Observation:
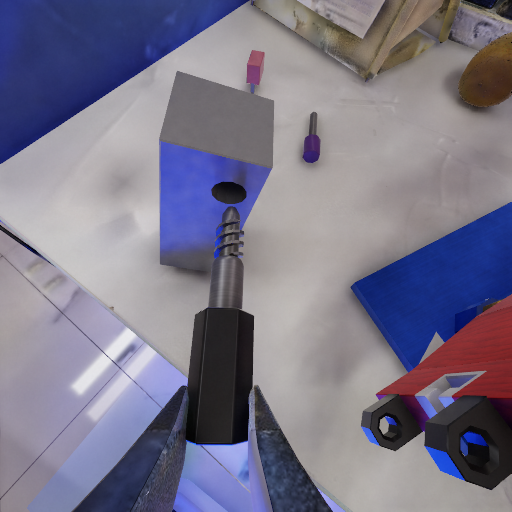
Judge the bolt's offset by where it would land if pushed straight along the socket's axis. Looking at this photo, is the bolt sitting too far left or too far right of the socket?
It's sitting too far right.
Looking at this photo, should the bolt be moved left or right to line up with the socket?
It should be moved left.
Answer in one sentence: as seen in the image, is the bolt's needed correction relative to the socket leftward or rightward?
Its needed correction is leftward.
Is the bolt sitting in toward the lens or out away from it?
out
